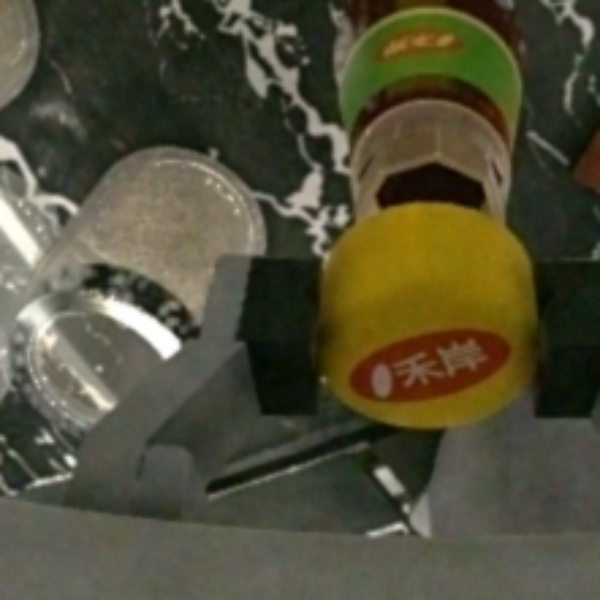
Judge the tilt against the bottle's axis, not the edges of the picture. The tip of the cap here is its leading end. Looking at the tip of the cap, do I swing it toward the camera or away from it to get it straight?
Away
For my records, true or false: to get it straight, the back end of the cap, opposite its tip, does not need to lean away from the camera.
True
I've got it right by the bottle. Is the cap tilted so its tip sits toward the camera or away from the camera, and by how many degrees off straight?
Tip toward the camera, 11°
